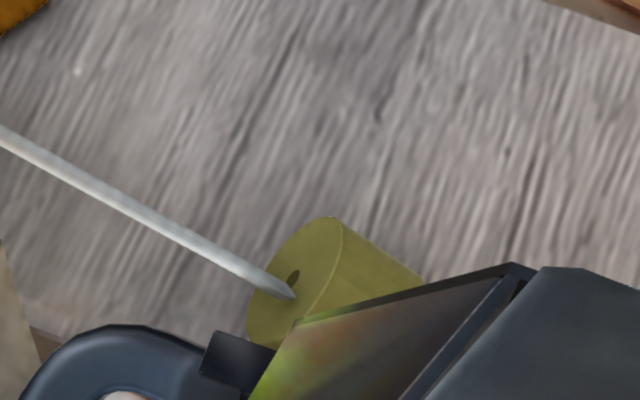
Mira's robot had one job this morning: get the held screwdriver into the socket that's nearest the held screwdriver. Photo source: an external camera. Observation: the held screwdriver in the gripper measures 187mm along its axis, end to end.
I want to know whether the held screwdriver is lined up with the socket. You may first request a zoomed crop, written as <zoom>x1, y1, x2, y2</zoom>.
<zoom>180, 220, 320, 360</zoom>
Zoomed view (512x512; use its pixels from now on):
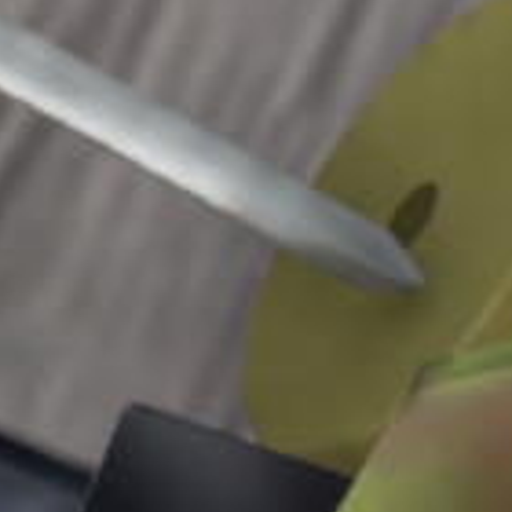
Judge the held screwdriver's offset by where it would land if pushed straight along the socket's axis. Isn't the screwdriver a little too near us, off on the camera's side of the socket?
Yes
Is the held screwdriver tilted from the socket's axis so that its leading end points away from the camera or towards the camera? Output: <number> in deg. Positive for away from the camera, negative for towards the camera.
-7
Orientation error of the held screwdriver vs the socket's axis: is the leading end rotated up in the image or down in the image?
Up
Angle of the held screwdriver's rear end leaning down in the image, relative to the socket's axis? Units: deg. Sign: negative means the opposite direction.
4
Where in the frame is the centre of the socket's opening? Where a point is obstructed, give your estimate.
(411, 217)
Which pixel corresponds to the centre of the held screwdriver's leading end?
(419, 286)
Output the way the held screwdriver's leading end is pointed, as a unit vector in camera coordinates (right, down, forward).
[0.83, 0.48, 0.28]
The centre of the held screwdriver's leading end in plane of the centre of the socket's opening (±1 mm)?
Yes
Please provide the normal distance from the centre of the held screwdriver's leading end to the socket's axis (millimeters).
10.7 mm
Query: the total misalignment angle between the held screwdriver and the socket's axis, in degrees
8°
